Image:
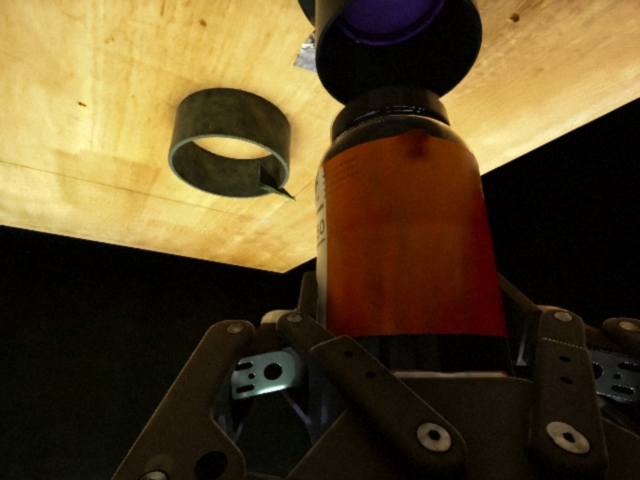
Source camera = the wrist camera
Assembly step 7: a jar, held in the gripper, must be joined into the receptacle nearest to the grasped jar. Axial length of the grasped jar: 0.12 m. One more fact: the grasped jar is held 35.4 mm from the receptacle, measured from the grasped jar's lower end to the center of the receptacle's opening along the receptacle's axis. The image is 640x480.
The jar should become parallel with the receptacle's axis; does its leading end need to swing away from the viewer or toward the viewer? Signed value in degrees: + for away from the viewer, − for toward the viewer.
1
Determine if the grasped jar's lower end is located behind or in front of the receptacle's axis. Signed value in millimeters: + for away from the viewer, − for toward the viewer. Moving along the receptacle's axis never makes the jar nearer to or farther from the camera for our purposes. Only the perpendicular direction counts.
6
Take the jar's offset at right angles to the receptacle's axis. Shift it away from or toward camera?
Toward
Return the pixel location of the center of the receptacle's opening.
(395, 60)
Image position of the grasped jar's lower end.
(388, 128)
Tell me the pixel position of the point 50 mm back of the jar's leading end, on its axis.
(396, 225)
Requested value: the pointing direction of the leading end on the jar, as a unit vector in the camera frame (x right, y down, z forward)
[-0.01, -0.94, 0.35]
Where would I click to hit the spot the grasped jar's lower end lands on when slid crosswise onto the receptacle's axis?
(401, 118)
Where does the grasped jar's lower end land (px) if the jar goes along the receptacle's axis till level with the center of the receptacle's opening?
(383, 72)
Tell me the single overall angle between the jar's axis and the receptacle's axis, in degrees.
1°
